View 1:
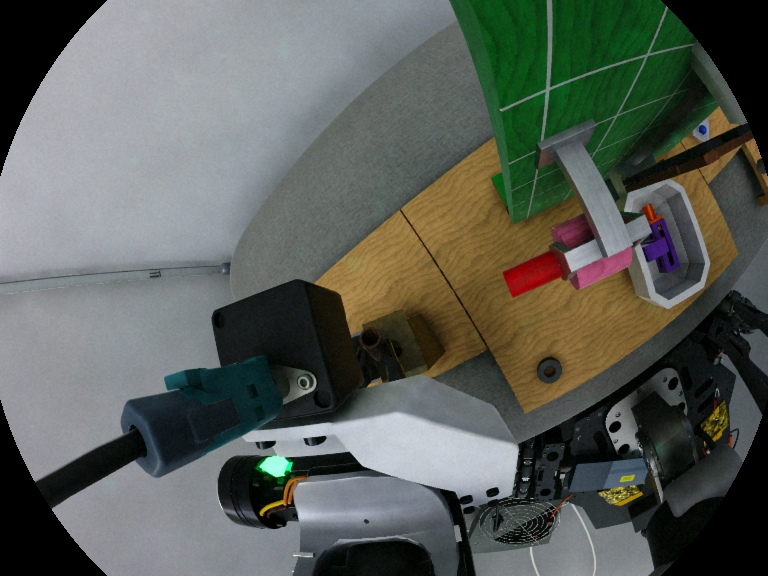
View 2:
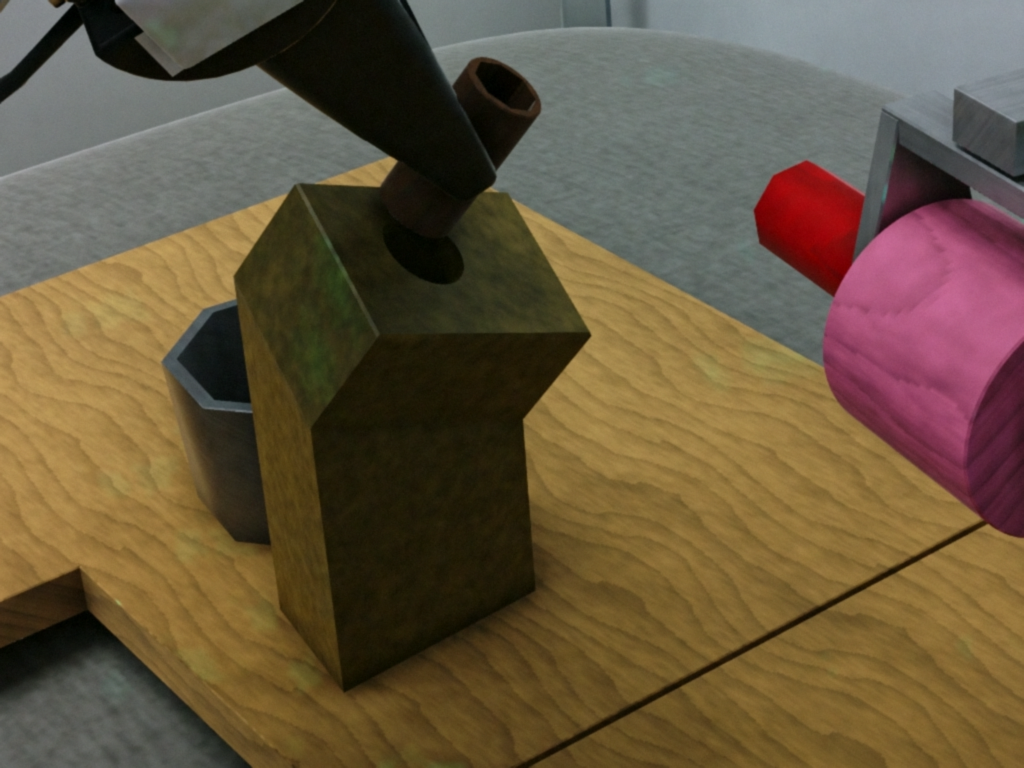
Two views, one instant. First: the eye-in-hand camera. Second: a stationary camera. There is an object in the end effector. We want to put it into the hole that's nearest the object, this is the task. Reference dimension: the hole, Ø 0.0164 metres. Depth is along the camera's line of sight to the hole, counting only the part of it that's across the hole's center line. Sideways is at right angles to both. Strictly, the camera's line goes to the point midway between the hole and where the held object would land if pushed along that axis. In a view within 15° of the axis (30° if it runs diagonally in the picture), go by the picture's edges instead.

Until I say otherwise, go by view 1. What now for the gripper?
Tilt the object's rear end 3° to the right and 2° toward the bottom of the picture, pivoting on its leading end. Move the object 7.5 mm to the right and 1.8 mm toward the top of the picture. Then push it straight in.
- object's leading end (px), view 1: [381, 351]
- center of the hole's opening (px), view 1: [391, 349]
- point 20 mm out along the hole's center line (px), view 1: [386, 341]
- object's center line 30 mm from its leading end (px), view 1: [369, 337]
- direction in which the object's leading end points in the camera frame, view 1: [0.24, 0.52, 0.82]
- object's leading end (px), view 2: [415, 208]
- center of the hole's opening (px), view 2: [423, 249]
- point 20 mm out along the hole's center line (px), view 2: [480, 171]
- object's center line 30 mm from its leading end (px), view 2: [505, 86]
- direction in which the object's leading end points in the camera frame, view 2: [-0.54, 0.66, 0.53]
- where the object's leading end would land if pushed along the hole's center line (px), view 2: [409, 217]
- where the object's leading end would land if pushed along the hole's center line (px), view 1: [381, 352]

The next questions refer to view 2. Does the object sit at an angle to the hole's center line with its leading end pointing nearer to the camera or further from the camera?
nearer

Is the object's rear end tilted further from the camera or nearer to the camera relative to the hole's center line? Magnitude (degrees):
further, 4°
